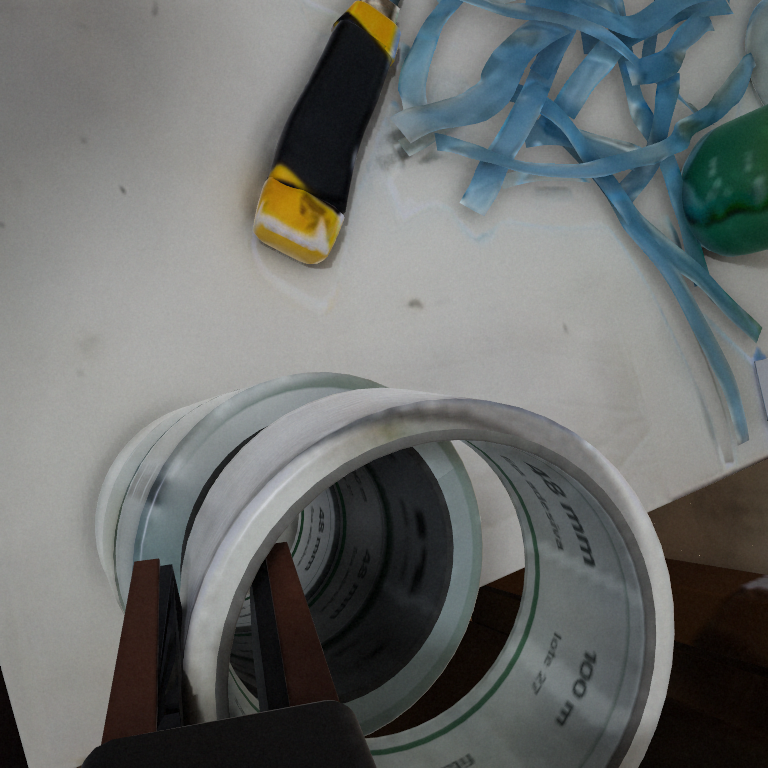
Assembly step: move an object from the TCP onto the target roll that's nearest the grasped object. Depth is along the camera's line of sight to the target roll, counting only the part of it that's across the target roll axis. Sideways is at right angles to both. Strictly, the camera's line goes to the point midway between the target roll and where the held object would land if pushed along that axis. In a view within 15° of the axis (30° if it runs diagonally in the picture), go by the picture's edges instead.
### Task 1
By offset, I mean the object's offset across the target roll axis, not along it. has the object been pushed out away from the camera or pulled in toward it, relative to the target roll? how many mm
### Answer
pulled in toward the camera, 1.3 mm

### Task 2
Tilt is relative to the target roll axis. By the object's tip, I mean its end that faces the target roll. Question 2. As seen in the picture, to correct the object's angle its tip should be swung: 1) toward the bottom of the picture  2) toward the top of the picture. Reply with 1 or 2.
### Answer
1

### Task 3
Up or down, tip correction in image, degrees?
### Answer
Down 10.1°

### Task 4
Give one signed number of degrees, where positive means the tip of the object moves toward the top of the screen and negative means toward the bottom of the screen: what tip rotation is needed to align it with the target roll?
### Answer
-10.1

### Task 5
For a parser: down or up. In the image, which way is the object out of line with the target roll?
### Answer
down

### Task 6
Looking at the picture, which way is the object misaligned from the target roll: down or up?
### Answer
Down

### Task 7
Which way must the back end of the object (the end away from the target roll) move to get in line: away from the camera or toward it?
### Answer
Away from the camera
